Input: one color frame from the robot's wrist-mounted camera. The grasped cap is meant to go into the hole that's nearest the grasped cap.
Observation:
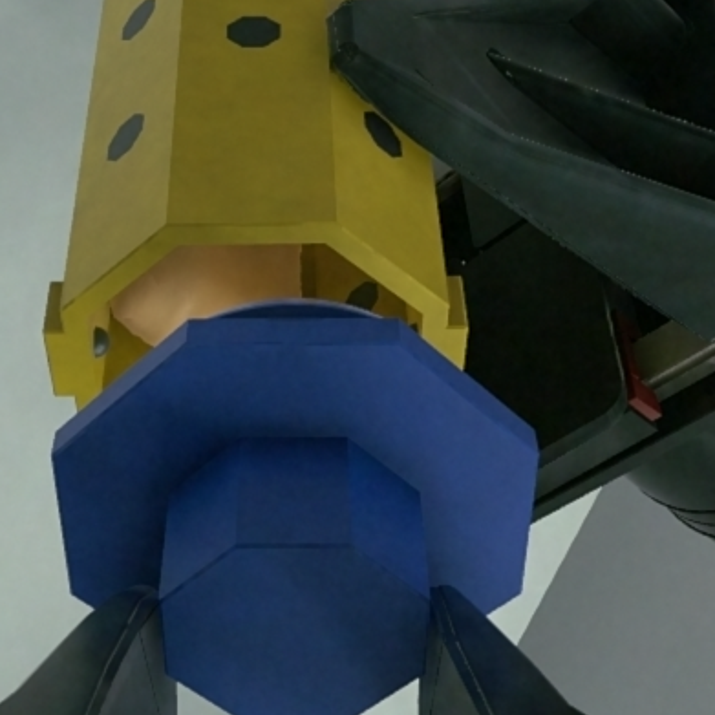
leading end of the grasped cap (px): (295, 428)
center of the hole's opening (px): (255, 362)
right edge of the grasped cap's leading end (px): (464, 429)
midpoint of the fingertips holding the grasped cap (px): (291, 556)
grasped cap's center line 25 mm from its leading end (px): (294, 606)
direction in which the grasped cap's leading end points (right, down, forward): [0.01, -0.59, 0.81]
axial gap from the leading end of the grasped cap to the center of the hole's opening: 20.7 mm
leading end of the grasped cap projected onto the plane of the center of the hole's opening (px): (292, 290)
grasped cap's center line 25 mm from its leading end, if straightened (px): (298, 633)
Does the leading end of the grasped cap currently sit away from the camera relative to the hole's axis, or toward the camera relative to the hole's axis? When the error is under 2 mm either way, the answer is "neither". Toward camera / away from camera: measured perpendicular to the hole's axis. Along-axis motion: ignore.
toward
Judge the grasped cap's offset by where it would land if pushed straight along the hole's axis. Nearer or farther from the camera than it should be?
nearer
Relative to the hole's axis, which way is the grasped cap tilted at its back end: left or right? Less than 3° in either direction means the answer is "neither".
neither
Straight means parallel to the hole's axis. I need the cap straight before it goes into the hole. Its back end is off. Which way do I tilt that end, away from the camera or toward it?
Away from the camera.
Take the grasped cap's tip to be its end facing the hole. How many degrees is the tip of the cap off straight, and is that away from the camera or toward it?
9.2°, away from the camera
